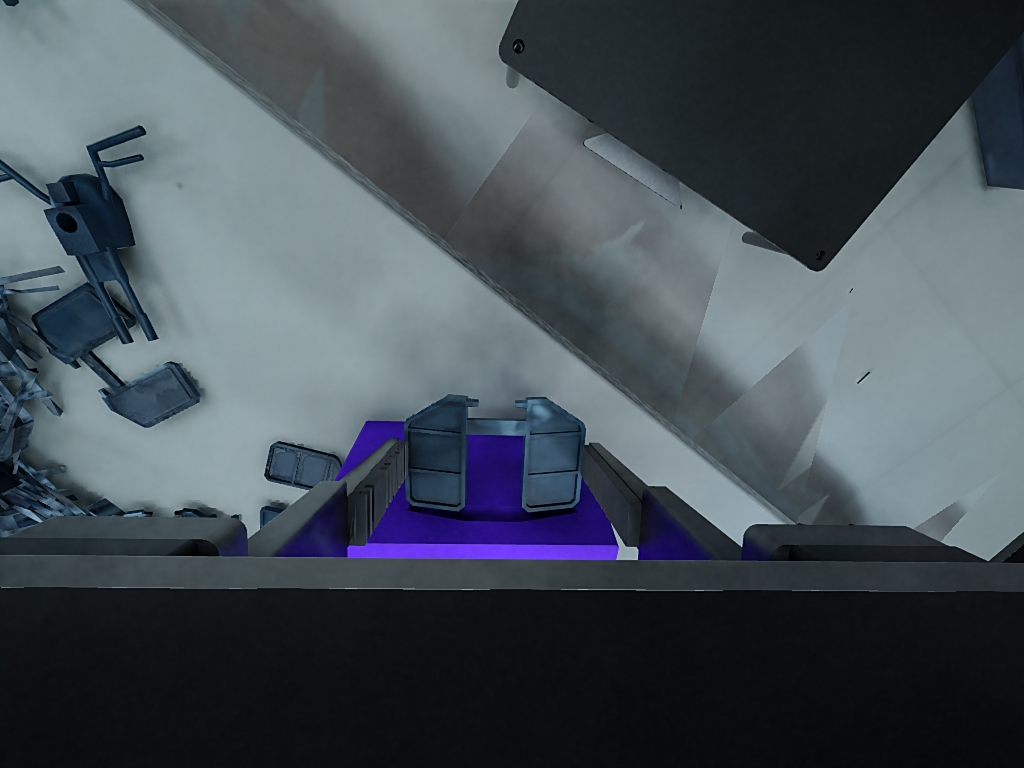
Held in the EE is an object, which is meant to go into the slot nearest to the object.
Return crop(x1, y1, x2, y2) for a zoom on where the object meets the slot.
crop(300, 310, 660, 670)
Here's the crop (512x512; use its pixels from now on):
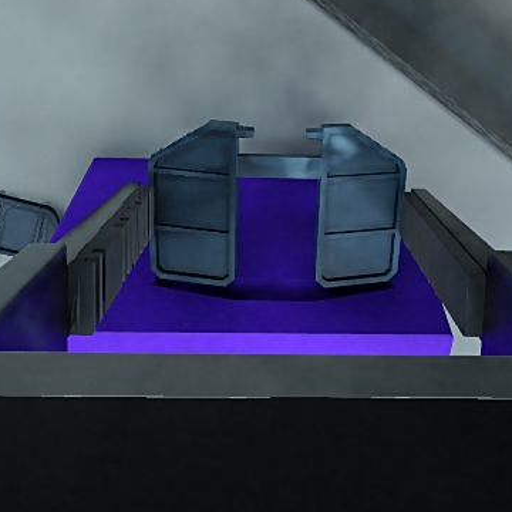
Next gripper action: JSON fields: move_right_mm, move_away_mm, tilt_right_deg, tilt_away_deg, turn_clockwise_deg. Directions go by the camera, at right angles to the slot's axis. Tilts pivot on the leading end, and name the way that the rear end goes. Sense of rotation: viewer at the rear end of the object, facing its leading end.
{"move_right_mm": 0.1, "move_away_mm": 2.5, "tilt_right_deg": 0, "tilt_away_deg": -10, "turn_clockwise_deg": 0}
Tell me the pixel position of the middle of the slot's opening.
(275, 289)
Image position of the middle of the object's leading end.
(274, 280)
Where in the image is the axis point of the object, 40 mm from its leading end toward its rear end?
(279, 135)
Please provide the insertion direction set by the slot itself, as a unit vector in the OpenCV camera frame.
[-0.05, 0.90, 0.44]
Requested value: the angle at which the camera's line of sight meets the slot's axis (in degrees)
47°
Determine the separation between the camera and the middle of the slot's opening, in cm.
17.0 cm
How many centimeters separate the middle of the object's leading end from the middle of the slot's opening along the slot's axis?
0.53 cm
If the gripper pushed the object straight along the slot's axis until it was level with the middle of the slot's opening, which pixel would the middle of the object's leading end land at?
(274, 296)
